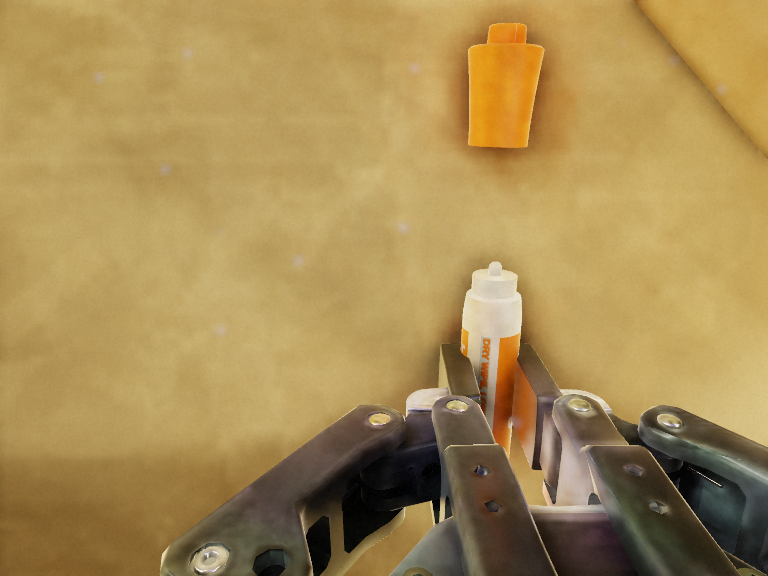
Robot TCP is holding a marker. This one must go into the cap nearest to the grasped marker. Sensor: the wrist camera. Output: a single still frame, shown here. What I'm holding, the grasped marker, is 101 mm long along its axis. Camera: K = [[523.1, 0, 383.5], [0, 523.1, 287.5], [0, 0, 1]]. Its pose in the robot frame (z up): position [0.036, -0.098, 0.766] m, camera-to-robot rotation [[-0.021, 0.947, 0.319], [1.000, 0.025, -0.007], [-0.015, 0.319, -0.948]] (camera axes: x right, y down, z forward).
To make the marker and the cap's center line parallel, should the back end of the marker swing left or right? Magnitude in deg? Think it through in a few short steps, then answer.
Leading end at [495, 261]
30 mm back along its center line: [488, 357]
If it were straight, that would be at [487, 356]
The difference has a component of 1.9 px right
At about 3.37 px/mm, that's 1.9 / 3.37 = 0.6 mm
Its back end leans asin(0.6 / 30) = 1° that way, so its leading end points left
Final answer: 1° left
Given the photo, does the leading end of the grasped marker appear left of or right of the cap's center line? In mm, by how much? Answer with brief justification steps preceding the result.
Leading end at [495, 261], cap at [497, 145]
Gap along the axis ≈ 32.0 mm
Pushed straight in, it lands at [506, 145]
Its miss has a component of 9.3 px right
Scale that way ≈ 3.84 px/mm
Offset = 9.3 / 3.84 = 2.4 mm
Final answer: 2.4 mm right
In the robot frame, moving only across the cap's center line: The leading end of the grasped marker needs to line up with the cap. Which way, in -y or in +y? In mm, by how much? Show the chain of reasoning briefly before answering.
Move right ≈ -2.4 mm, along [0.00, 0.98, 0.20]
Move away from the camera ≈ -0.4 mm, along [0.00, 0.20, -0.98]
y: -2.4 × 0.98 + -0.4 × 0.2 = -2.4 mm
Final answer: 2.4 mm -y
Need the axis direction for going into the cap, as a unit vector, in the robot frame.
[-1.00, 0.00, 0.00]
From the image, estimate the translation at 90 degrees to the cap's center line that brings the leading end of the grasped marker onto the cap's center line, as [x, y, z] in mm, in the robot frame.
[0.0, -2.4, 0.0]
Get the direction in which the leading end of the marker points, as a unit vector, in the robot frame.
[-1.00, -0.02, -0.01]
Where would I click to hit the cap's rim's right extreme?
[524, 146]
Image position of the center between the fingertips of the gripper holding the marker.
[482, 370]
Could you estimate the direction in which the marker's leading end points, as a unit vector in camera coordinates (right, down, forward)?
[0.01, -0.95, -0.31]
